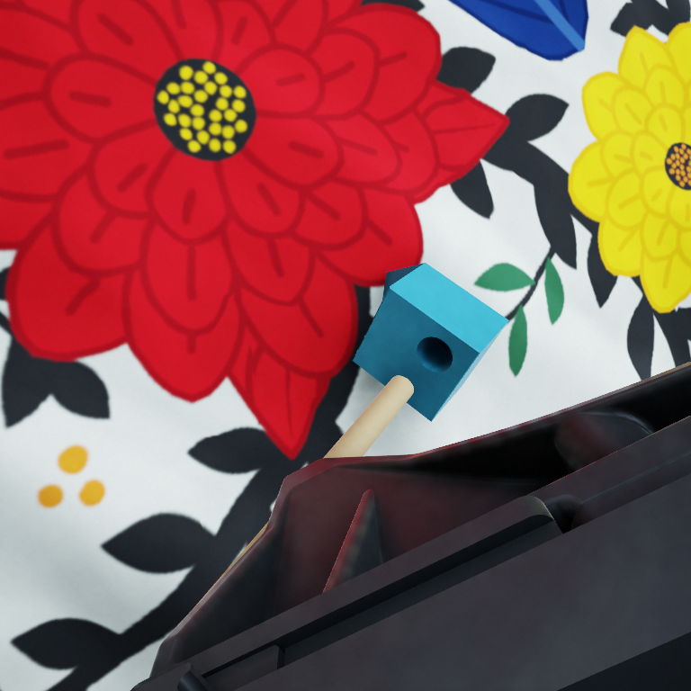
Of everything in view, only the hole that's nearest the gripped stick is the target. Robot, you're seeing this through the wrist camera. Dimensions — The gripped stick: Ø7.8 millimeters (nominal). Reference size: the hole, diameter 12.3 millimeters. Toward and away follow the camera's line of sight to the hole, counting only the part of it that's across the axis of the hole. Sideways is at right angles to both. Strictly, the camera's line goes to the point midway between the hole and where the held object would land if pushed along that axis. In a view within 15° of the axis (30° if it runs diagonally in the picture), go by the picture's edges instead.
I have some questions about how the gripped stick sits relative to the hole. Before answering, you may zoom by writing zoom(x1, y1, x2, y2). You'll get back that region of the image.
zoom(320, 330, 480, 490)
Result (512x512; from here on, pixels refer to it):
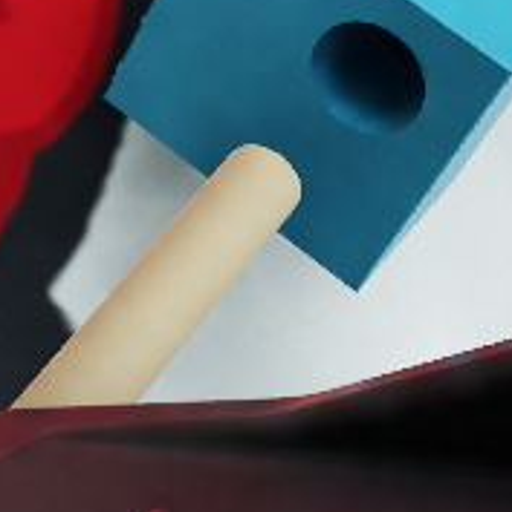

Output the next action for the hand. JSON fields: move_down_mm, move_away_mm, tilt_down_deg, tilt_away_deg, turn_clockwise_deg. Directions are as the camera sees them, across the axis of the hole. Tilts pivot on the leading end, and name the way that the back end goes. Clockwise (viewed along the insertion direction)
{"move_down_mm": -0.1, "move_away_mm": -5.0, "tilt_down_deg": -5, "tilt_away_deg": -11, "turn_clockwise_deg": 0}
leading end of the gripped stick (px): (267,174)
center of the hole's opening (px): (366,78)
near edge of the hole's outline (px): (404,42)
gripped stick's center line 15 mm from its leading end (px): (183,275)
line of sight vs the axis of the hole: 36°
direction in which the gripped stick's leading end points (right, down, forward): [0.56, -0.56, 0.61]
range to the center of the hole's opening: 17.7 cm
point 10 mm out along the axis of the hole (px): (321,122)
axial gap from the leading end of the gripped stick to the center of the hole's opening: 15.2 mm
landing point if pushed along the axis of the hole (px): (338,106)
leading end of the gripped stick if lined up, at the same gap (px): (296,145)
